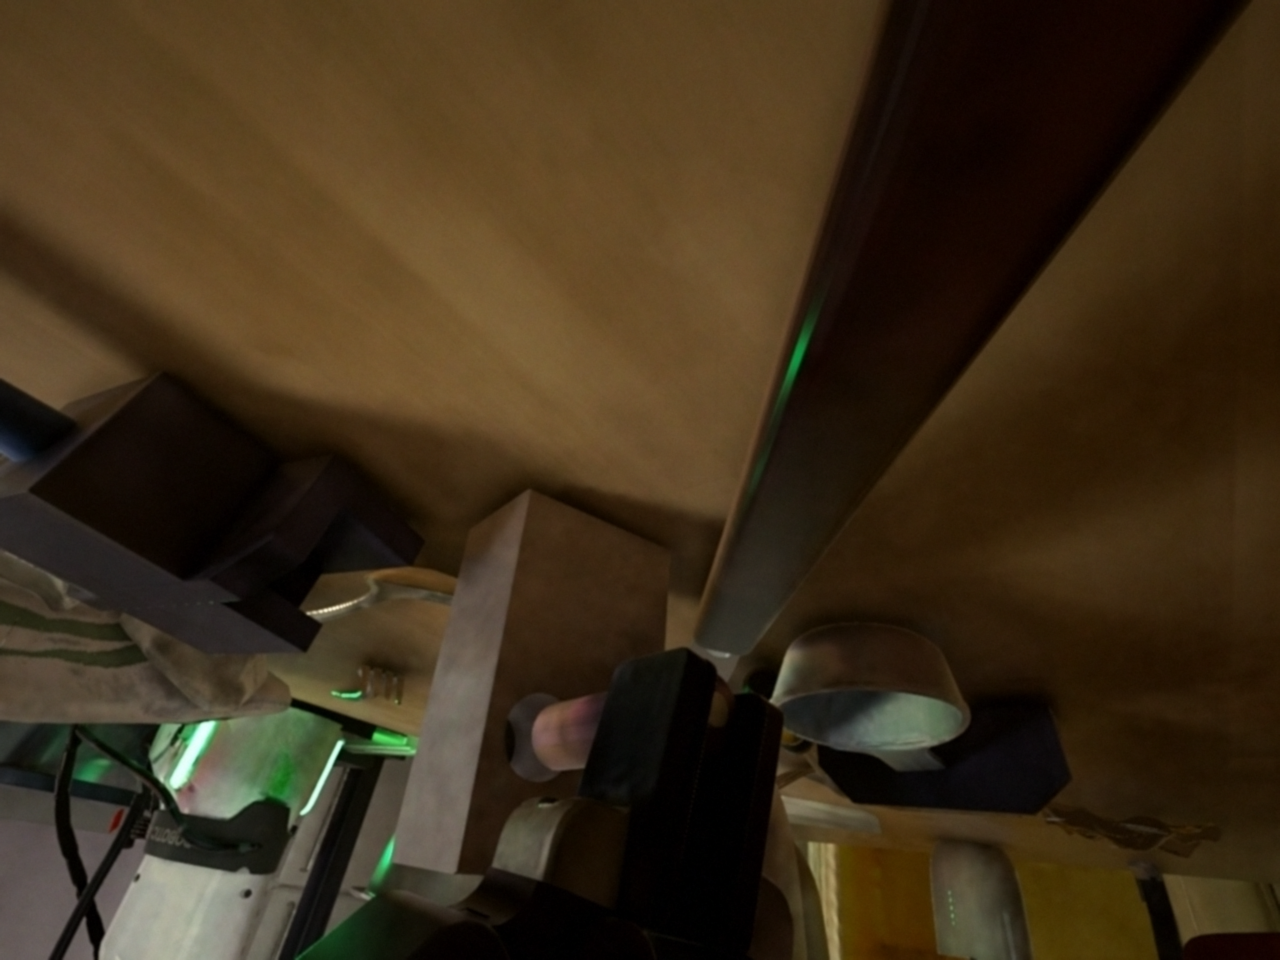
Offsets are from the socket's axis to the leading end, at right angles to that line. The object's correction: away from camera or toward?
Away from the camera.

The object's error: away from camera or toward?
Toward the camera.

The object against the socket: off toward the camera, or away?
toward the camera
